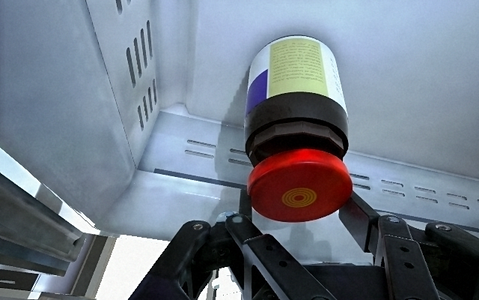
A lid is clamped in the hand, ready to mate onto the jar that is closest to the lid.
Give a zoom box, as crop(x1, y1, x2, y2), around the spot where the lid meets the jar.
crop(200, 70, 390, 260)
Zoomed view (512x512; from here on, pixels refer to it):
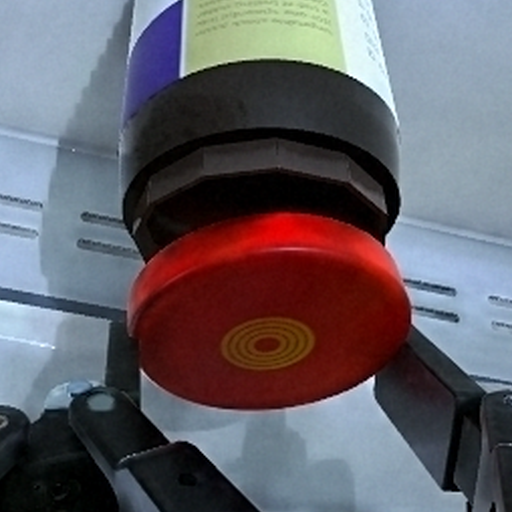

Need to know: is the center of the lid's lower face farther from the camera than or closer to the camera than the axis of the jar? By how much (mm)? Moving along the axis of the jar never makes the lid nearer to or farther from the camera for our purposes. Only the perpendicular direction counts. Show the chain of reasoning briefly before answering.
Leading end at [259, 306], jar at [256, 245]
Gap along the axis ≈ 8.8 mm
Pushed straight on, it lands at [258, 274]
Its miss has a component of 29.0 px farther from the camera
Scale that way ≈ 2.11 px/mm
Offset = 29.0 / 2.11 = 13.7 mm
Final answer: farther, 13.7 mm

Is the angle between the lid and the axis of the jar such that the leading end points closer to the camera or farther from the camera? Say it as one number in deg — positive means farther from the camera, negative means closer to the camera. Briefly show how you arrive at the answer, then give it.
Leading end at [259, 306]
10 mm back along its center line: [266, 341]
If it were straight, that would be at [261, 345]
The difference has a component of 3.2 px closer to the camera
At about 1.73 px/mm, that's 3.2 / 1.73 = 1.8 mm
Its tail end leans asin(1.8 / 10) = 10° that way, so its leading end points farther from the camera
Final answer: 10

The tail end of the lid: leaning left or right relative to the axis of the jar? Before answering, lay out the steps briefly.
Leading end at [259, 306]
10 mm back along its center line: [266, 341]
If it were straight, that would be at [261, 345]
The difference has a component of 5.2 px right
At about 4.45 px/mm, that's 5.2 / 4.45 = 1.2 mm
Its tail end leans asin(1.2 / 10) = 7° that way, so its leading end points left
Final answer: right

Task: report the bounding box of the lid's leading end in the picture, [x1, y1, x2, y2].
[127, 211, 399, 377]

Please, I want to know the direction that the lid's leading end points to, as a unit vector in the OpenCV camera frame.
[0.02, -0.70, 0.72]
